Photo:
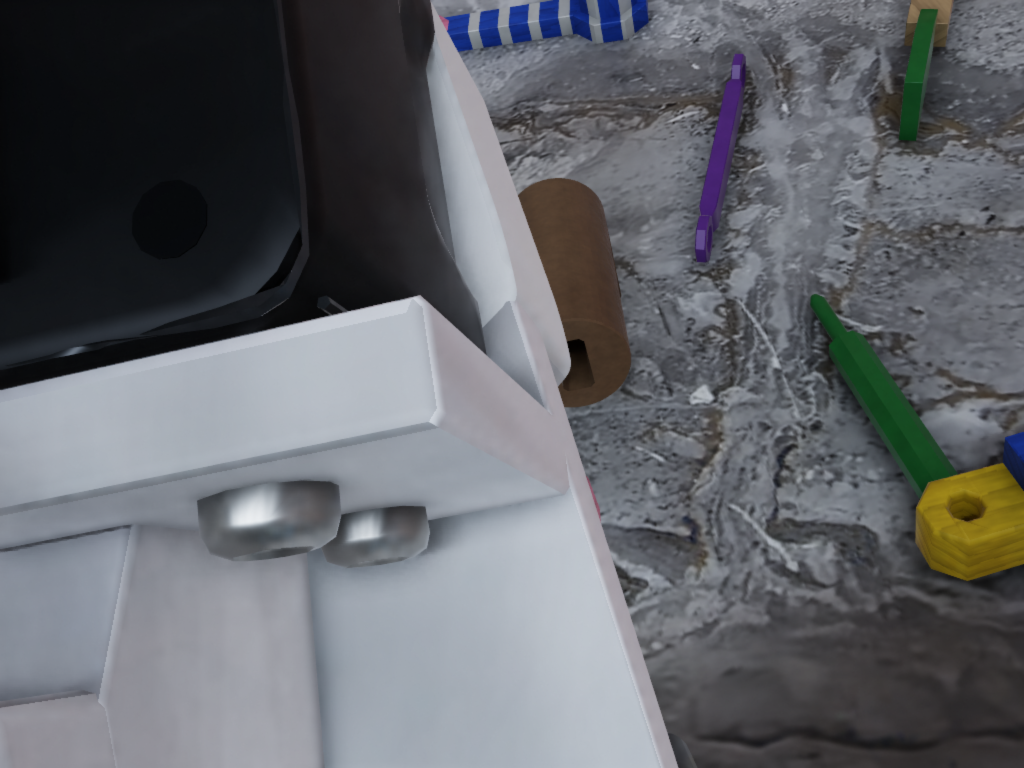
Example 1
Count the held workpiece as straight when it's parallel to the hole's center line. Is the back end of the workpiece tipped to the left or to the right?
left

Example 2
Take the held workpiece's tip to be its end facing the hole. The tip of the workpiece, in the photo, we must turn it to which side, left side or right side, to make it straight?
left

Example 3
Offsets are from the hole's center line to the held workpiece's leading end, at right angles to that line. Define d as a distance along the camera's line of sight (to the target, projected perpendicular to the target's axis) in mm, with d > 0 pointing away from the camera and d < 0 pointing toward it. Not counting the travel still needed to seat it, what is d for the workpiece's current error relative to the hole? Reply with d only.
7.0

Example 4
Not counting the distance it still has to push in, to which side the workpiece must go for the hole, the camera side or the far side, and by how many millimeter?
To the camera side, 7.0 mm.

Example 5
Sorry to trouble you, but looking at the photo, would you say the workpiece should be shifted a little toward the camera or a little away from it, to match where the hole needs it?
toward

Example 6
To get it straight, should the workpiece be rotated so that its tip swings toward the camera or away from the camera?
Toward the camera

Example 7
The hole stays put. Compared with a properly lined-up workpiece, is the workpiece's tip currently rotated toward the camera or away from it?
The tip is rotated 12° away from the camera.

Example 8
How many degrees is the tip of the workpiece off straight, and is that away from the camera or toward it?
12°, away from the camera

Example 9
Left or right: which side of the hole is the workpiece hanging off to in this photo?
left

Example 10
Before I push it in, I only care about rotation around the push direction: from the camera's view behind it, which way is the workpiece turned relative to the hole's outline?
Counterclockwise

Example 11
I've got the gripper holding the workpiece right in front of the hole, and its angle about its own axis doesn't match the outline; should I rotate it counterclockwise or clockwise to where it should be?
Rotate it 5° clockwise.
